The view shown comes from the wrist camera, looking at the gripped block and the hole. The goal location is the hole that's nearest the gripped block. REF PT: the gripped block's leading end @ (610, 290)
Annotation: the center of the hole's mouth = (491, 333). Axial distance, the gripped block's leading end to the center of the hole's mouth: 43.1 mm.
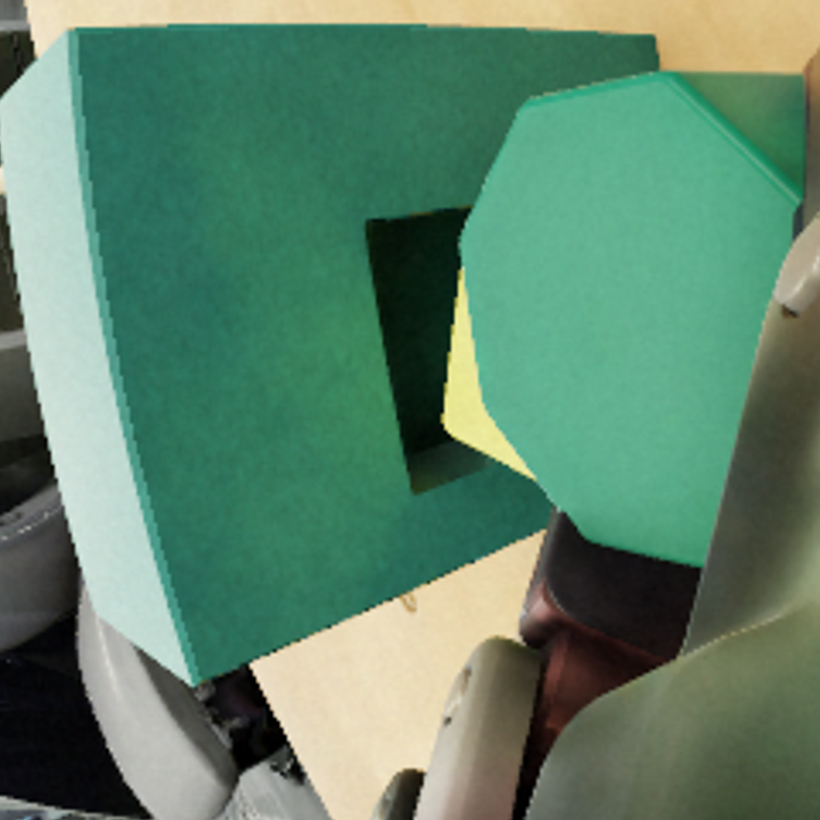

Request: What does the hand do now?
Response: Swing the gripped block's back end 2° toward the top of the picture, pivoting on its leading end. Move the gripped block 4.6 mm toward the bottom of the picture and 20.4 mm to the far side. Then guide it straight in.
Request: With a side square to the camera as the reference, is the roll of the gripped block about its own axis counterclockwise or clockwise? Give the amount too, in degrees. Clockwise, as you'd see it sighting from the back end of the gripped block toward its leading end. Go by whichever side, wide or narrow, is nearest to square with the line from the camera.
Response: 9° counterclockwise
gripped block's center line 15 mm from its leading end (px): (727, 289)
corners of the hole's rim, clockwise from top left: (363, 220), (564, 192), (599, 424), (412, 496)
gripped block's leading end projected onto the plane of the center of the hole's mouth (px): (376, 305)
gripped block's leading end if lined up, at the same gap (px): (728, 327)
